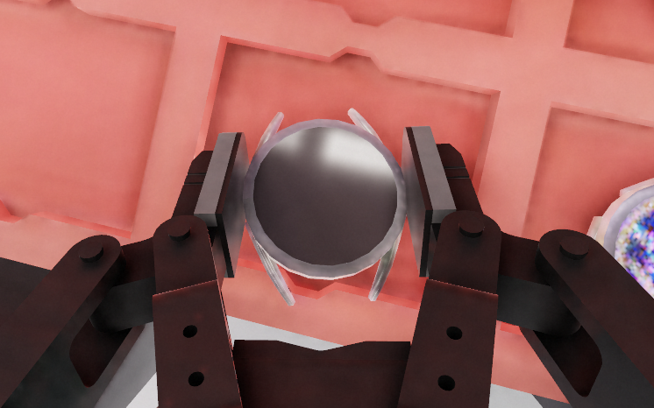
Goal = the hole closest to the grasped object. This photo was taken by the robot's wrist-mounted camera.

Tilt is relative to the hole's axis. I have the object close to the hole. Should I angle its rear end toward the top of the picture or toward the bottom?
Bottom

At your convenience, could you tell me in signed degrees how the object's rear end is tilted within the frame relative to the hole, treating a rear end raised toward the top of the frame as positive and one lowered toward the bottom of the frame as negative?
+20°

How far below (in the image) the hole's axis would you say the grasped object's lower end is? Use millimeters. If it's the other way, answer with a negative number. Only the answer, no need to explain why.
8.7

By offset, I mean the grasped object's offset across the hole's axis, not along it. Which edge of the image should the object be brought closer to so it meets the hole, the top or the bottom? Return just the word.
top
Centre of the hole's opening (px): x=332, y=172
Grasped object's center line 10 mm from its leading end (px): x=324, y=193
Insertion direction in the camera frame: [0.11, 0.02, 0.99]

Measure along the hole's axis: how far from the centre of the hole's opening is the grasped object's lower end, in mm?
Can't tell exactly when looking along the axis: probably 0 to 18 mm. A look from the side would help.
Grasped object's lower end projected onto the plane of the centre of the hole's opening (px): x=323, y=199
